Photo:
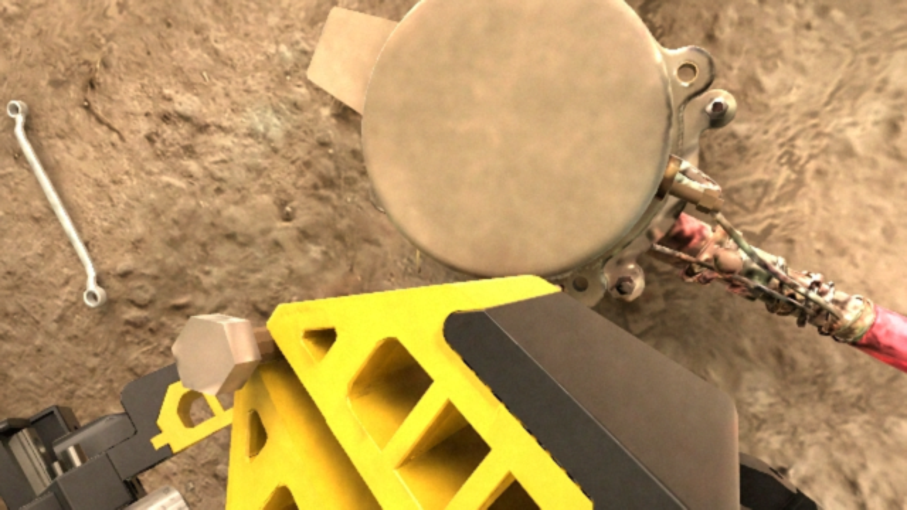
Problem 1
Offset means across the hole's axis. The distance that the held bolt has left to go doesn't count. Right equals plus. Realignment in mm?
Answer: 6.9 mm
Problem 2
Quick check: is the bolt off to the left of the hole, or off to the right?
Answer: It's off to the left.
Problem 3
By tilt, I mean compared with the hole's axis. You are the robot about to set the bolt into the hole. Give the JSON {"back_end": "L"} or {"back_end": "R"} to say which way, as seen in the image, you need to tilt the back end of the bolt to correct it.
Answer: {"back_end": "R"}
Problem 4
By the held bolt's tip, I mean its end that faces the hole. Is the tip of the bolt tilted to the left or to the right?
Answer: The tip is tilted to the right.
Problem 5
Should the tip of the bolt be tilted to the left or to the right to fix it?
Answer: The tip should be tilted to the left.
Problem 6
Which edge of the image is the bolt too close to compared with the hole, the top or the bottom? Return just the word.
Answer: bottom
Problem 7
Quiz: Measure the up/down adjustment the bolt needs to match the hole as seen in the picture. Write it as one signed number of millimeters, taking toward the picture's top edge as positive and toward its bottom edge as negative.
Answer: +2.6 mm
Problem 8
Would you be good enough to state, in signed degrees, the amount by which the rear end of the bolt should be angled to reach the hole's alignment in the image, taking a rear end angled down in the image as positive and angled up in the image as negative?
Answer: +6°
